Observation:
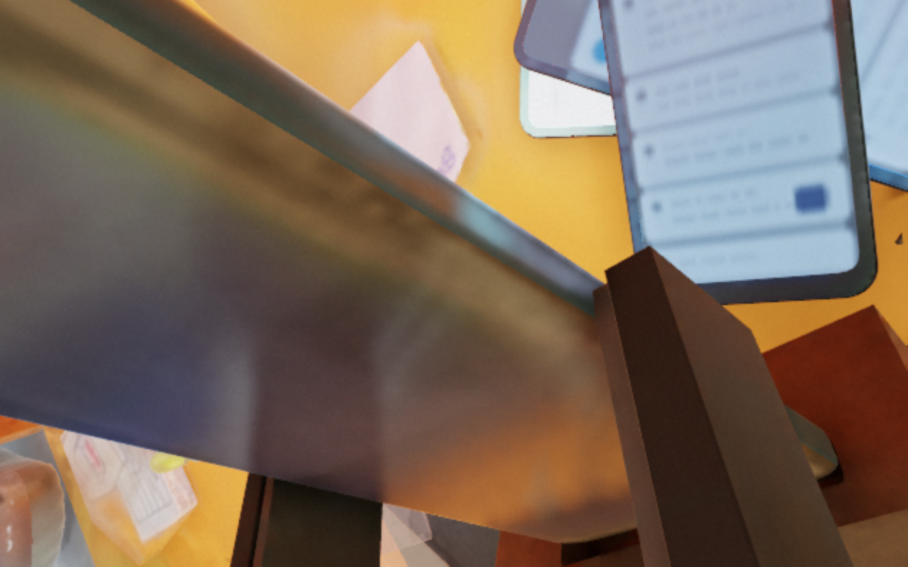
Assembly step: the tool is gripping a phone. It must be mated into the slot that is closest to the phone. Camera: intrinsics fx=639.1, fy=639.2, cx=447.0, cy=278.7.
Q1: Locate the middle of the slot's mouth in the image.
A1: (681, 505)
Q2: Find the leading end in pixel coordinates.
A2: (688, 497)
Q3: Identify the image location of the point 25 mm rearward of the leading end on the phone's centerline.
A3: (635, 477)
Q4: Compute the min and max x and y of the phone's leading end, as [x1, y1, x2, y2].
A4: [578, 439, 833, 544]
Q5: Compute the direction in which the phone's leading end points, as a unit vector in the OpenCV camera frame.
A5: [0.71, 0.38, 0.59]
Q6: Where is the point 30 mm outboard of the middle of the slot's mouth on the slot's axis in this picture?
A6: (610, 442)
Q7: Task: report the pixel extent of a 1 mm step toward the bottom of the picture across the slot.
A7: 3.8
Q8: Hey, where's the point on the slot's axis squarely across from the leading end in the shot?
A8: (669, 495)
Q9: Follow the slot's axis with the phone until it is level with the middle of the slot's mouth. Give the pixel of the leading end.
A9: (700, 508)
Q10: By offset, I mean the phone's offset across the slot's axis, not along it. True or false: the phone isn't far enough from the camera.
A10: True
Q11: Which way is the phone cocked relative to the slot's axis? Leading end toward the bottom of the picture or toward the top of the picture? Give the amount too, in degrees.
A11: 11.3° up
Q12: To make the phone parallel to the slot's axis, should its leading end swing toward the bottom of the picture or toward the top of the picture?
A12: down
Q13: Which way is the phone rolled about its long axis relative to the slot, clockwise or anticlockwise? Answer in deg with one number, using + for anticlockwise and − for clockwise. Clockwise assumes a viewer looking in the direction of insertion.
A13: -1.4
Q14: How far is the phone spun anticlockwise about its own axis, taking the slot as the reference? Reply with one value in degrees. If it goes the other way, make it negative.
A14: -1.4
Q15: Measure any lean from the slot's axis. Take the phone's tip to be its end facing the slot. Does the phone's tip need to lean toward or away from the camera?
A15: It needs to lean toward the camera.
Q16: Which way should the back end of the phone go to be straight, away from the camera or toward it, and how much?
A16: Away from the camera, 18.3 degrees.
